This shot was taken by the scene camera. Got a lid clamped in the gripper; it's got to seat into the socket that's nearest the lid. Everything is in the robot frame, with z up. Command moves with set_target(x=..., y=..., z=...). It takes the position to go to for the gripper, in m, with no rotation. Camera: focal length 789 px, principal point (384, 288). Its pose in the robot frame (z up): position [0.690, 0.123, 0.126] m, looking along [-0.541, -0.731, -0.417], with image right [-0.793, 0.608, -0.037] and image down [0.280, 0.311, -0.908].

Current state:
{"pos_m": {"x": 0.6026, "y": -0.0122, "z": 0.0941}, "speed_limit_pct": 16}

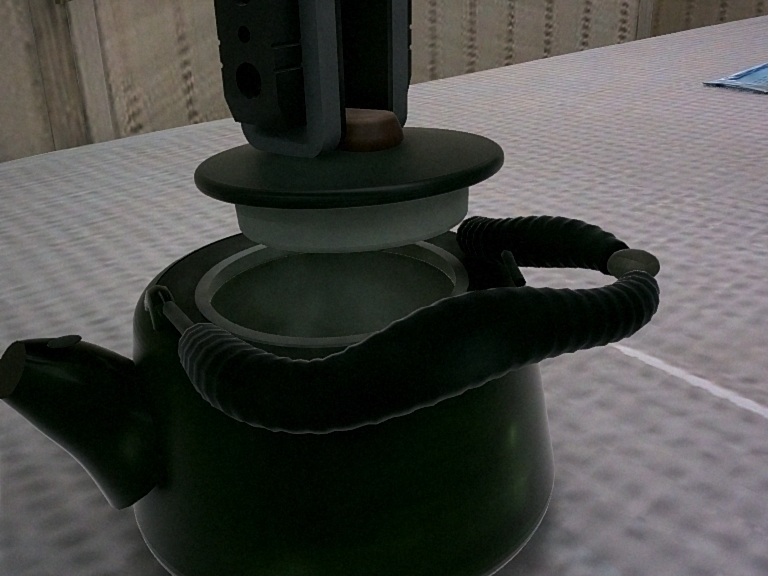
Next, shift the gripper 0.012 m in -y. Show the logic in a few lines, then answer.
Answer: Now at {"x": 0.6026, "y": -0.0122, "z": 0.0941}
Move by {"x": 0.0000, "y": -0.0120, "z": 0.0000}
x: 0.6026 + 0.0000 = 0.6026
y: -0.0122 - 0.0120 = -0.0242
z: 0.0941 + 0.0000 = 0.0941
Final answer: set_target(x=0.6026, y=-0.0242, z=0.0941)
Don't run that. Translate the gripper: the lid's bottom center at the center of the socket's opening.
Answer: set_target(x=0.6049, y=-0.0185, z=0.0790)
